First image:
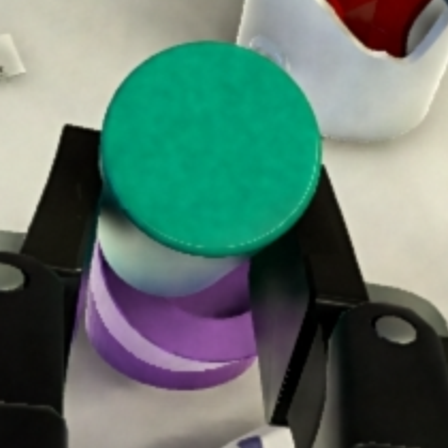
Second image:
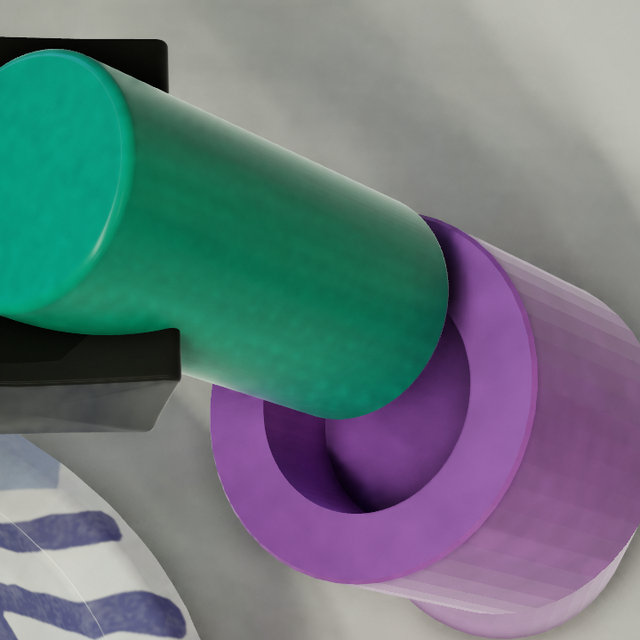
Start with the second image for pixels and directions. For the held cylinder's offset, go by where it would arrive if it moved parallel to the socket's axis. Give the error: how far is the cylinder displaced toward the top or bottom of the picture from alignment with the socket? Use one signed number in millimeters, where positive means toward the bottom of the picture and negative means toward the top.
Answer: -9.6 mm
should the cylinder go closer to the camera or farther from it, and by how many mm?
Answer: closer to the camera, 3.5 mm
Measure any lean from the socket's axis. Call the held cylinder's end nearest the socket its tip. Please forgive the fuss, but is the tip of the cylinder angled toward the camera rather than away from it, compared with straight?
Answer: Yes
